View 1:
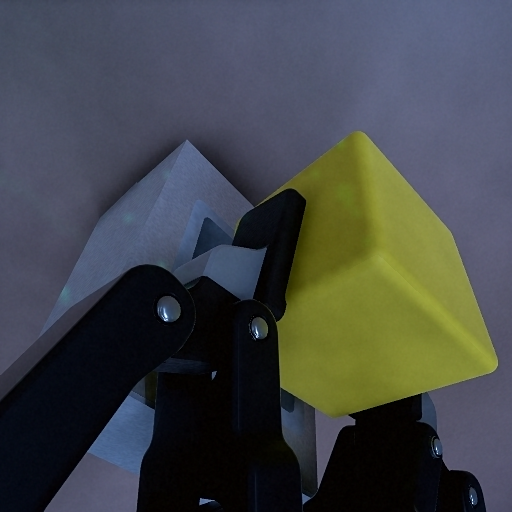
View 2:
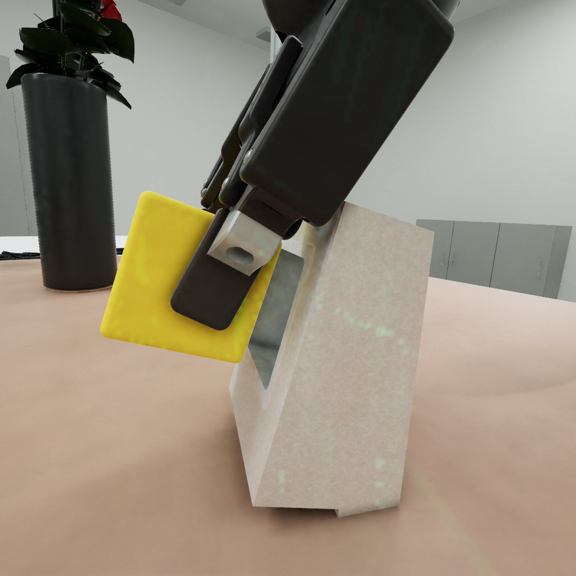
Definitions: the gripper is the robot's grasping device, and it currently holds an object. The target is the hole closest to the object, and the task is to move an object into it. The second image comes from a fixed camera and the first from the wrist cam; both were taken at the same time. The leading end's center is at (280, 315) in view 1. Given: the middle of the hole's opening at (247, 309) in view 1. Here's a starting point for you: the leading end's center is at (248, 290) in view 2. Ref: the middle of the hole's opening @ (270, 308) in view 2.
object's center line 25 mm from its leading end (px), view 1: (344, 282)
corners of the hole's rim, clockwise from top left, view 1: (205, 214), (295, 296), (294, 416), (170, 329)
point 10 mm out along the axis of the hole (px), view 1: (270, 296)
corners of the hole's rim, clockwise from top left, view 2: (273, 244), (305, 259), (266, 393), (246, 342)
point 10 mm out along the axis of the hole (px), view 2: (248, 303)
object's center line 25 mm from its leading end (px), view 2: (191, 273)
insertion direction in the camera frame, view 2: [0.93, 0.22, 0.30]
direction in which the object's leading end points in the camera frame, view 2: [0.88, 0.27, 0.39]
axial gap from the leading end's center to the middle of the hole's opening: 11 mm
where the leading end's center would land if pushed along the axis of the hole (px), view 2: (271, 295)
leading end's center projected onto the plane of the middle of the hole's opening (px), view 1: (255, 328)
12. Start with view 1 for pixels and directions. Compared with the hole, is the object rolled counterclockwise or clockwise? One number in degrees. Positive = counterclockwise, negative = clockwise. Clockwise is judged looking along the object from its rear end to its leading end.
1
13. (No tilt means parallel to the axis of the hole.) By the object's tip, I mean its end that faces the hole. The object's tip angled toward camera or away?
away
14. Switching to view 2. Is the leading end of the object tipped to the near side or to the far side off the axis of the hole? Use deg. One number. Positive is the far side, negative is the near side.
5
